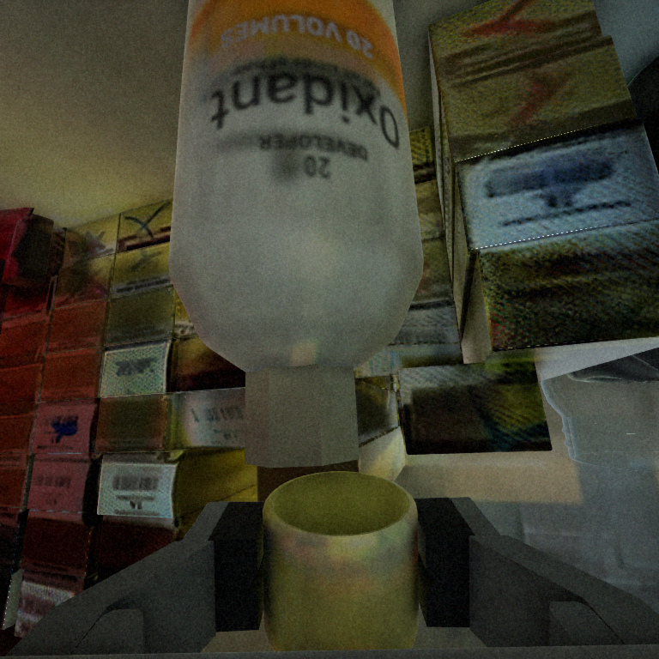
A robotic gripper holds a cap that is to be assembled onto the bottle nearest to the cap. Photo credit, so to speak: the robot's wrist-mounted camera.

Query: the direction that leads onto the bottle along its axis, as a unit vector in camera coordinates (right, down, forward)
[-0.05, -0.97, 0.23]
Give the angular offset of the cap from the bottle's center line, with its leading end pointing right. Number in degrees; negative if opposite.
1
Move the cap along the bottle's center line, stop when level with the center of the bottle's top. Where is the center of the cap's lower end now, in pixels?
(337, 459)
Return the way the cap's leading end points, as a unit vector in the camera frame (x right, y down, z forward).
[-0.01, -1.00, 0.04]
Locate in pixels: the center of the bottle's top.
(305, 458)
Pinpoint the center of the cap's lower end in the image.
(339, 497)
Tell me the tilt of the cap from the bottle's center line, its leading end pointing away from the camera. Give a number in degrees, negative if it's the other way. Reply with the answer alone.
-11
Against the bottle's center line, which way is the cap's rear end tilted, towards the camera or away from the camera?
away
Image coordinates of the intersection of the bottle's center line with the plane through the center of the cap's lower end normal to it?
(306, 494)
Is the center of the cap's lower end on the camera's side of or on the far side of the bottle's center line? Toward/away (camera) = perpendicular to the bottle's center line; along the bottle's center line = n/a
camera's side
